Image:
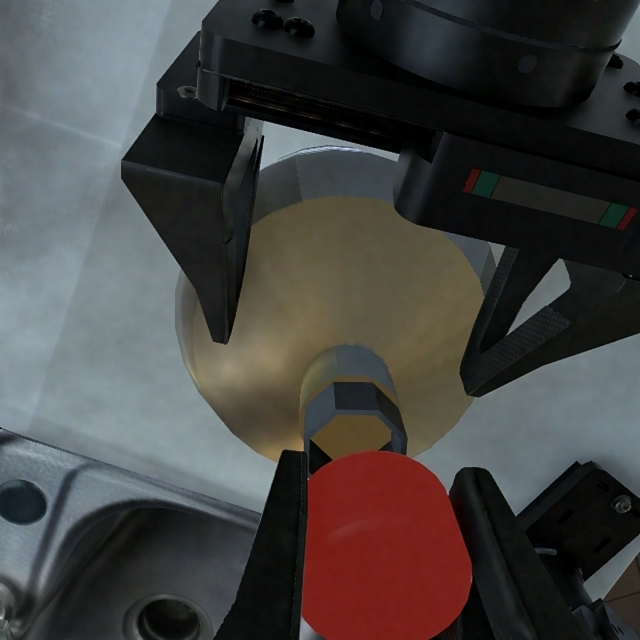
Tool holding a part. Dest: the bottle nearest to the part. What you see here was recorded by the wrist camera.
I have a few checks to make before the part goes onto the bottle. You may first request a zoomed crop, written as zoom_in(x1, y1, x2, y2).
zoom_in(250, 340, 540, 630)
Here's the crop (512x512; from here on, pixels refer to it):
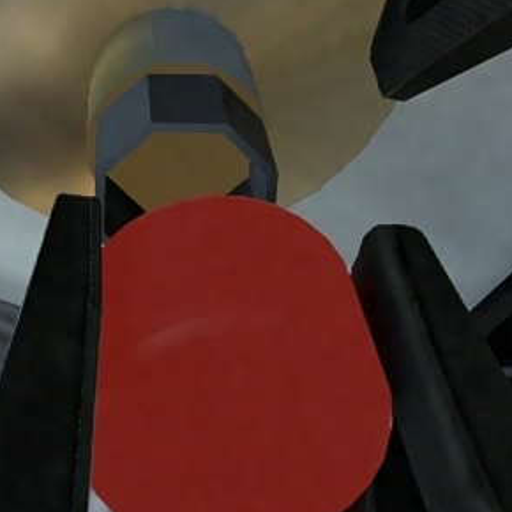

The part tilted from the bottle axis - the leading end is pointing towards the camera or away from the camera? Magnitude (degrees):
towards, 4°

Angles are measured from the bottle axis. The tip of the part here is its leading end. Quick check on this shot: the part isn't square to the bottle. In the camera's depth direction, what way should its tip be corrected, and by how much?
Away from the camera, 4°

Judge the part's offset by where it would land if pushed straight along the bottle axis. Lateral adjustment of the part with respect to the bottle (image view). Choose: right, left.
Left

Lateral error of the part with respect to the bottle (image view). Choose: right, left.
Right
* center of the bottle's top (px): (185, 205)
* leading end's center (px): (213, 303)
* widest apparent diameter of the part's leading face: 271 px
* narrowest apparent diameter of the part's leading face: 216 px
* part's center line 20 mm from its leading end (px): (234, 443)
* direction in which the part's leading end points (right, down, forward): [-0.02, -0.37, 0.93]
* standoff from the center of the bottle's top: 21.4 mm
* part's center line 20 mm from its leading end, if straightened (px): (232, 432)
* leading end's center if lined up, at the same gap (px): (198, 304)
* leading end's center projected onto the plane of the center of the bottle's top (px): (198, 205)
